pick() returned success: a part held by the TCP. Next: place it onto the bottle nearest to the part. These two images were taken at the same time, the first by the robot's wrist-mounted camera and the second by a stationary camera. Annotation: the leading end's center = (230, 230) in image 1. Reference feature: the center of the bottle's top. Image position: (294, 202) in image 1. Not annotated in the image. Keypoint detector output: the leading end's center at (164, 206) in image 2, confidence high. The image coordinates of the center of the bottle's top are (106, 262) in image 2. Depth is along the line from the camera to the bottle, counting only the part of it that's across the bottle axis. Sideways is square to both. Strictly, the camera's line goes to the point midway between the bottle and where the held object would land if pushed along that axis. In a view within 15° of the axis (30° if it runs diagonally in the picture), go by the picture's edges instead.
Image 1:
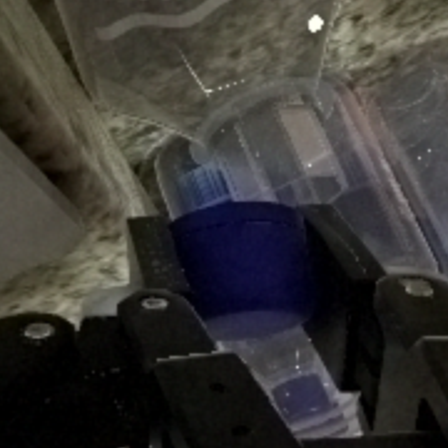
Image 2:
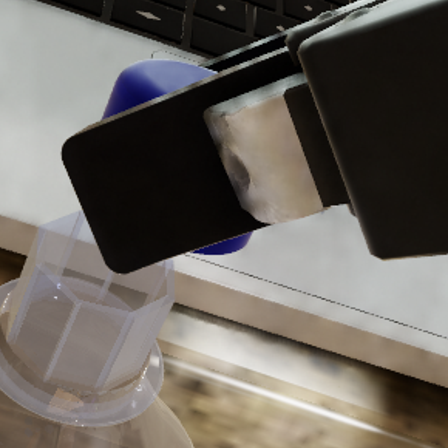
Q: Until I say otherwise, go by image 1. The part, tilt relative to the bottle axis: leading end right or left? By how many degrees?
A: 13 degrees right
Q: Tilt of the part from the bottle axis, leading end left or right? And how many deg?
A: 13 degrees right
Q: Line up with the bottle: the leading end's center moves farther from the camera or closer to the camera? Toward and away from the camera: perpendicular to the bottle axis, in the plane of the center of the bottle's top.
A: Farther
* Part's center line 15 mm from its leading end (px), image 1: (239, 299)
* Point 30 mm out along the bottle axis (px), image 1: (351, 332)
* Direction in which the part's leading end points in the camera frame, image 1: [-0.06, -0.95, 0.32]
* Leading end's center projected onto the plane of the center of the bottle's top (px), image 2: (158, 221)
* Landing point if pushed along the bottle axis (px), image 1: (224, 216)
